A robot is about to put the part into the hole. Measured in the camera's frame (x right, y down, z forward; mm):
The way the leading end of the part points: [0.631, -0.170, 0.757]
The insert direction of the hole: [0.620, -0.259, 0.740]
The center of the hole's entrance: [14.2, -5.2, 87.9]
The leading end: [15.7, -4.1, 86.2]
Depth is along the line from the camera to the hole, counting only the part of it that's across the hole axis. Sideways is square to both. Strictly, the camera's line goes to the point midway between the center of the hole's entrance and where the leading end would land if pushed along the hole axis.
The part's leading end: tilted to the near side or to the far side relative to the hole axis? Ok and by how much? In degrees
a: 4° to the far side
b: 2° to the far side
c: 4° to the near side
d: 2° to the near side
b
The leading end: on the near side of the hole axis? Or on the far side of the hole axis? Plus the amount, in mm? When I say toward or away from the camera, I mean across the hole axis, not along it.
2 mm to the near side
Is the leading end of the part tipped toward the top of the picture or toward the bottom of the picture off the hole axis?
Down
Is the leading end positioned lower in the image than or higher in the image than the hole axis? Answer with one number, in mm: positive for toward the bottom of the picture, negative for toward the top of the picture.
2
